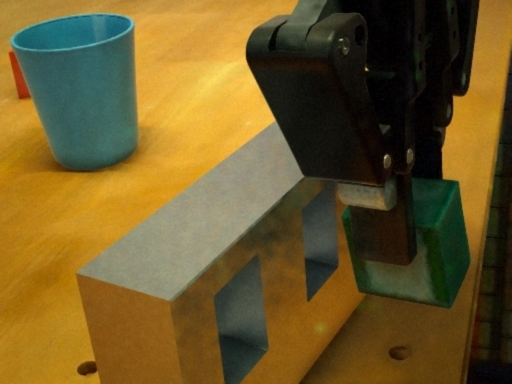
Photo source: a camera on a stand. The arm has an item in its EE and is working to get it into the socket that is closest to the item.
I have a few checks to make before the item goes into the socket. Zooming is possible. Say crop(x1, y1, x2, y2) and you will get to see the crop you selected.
crop(252, 90, 512, 350)
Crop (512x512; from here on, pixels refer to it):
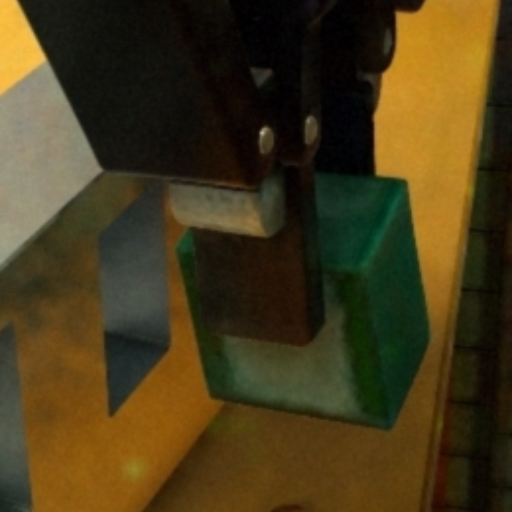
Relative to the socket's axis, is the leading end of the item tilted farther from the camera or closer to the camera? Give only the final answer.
Farther
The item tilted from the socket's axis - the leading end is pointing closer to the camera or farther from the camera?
Farther
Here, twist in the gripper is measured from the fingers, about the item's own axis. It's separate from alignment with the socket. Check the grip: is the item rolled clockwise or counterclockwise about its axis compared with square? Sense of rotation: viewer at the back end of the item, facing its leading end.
Counterclockwise
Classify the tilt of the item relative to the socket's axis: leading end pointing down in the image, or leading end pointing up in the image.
Down
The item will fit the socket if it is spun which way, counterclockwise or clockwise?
clockwise
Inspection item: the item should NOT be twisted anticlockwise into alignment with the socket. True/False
True
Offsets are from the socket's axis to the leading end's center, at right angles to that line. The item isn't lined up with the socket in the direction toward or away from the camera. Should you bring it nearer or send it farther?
Nearer
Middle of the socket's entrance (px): (136, 295)
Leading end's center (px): (213, 281)
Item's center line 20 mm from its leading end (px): (308, 294)
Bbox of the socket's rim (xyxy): [97, 170, 171, 420]
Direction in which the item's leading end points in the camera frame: [-0.86, -0.10, 0.51]
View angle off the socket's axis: 66.3 degrees
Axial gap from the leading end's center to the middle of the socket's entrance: 12 mm
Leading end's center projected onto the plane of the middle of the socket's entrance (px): (160, 270)
